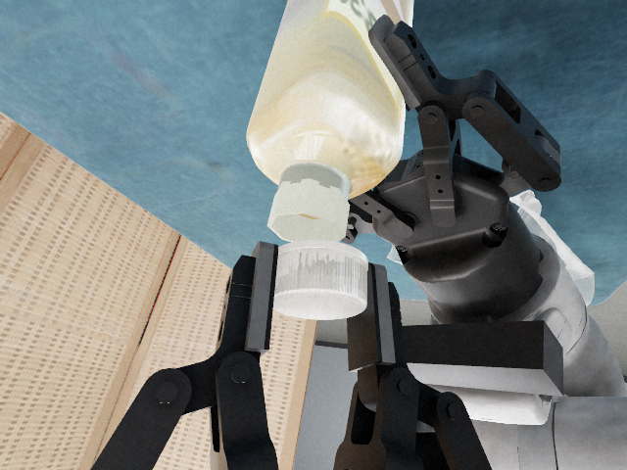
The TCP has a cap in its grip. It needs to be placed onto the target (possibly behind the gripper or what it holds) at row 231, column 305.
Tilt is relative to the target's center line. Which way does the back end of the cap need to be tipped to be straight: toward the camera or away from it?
The back end needs to be tipped away from the camera.
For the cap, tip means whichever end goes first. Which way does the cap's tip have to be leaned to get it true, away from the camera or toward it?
Toward
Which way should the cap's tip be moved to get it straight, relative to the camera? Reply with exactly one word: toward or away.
toward
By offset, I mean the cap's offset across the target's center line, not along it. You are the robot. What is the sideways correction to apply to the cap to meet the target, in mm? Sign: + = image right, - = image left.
-7.4 mm
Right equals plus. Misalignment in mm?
7.4 mm
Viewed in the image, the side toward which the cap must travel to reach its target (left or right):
Left
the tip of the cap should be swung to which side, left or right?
right
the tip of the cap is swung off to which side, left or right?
left
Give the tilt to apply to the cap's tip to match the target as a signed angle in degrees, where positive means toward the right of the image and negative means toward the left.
+7.1°
